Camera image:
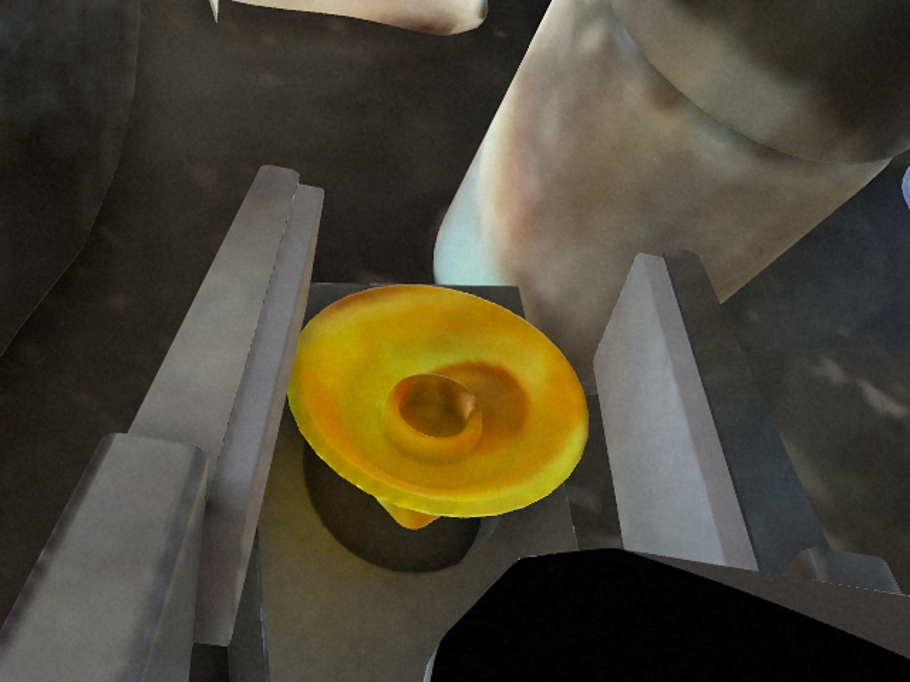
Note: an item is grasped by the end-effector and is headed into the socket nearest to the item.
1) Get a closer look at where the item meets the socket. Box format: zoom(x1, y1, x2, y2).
zoom(190, 202, 670, 682)
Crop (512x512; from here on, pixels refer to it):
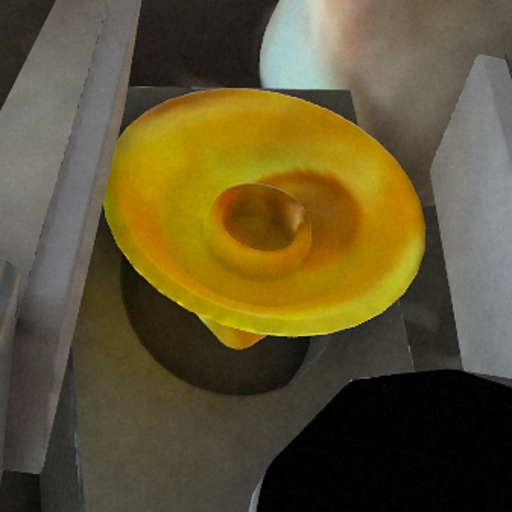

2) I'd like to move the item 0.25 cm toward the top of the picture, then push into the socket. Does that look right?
No. Swing the item's top 5 degrees right and 18 degrees toward the bottom of the picture, pivoting on its leading end. Then make that move, and guide it straight in.
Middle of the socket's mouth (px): [233, 282]
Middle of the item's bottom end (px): [240, 288]
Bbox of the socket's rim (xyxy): [119, 178, 339, 396]
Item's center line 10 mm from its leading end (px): [256, 235]
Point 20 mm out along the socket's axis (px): [283, 222]
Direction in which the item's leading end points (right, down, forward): [-0.22, 0.71, 0.67]
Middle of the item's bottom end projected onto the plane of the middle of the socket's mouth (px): [229, 300]
